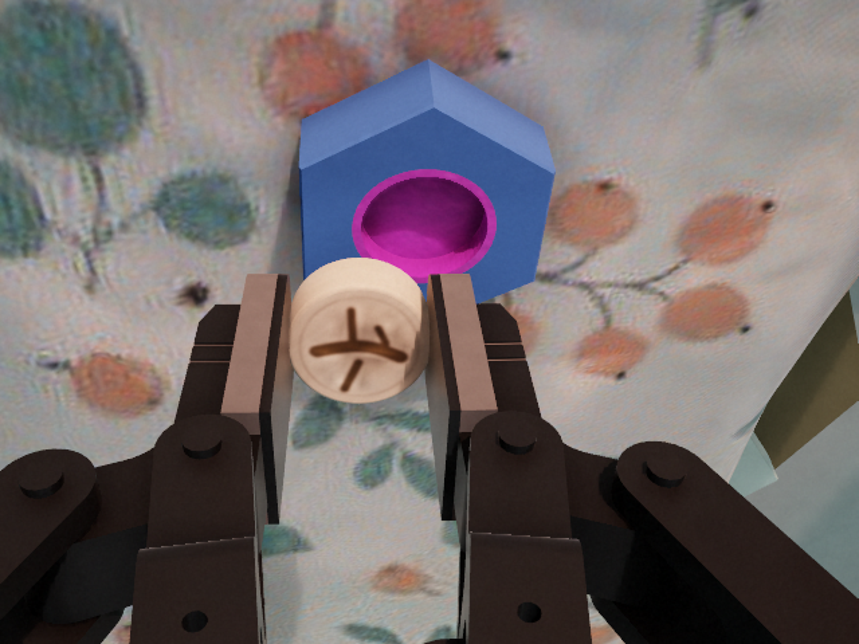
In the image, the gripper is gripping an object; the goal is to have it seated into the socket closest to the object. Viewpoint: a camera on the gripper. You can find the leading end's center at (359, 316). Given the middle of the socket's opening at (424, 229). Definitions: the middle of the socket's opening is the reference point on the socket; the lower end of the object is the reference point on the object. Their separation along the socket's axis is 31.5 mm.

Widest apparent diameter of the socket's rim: 127 px
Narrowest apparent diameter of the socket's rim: 99 px
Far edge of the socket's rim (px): (425, 277)
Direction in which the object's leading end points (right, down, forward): [-0.07, -0.54, 0.84]
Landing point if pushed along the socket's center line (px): (357, 208)
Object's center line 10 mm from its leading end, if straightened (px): (360, 357)
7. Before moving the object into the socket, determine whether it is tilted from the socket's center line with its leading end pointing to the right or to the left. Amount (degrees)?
0 degrees
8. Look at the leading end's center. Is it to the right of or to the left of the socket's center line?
Left
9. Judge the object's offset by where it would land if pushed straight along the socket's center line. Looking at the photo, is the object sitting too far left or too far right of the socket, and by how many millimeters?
Too far left, 13.4 mm
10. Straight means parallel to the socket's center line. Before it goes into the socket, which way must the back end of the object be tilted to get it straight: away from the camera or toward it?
The back end must be tilted 12° away from the camera.
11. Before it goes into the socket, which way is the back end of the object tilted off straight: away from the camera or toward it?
The back end is tilted 12° toward the camera.
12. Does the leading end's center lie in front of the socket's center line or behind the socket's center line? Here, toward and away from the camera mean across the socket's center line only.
In front
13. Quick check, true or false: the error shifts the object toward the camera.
True
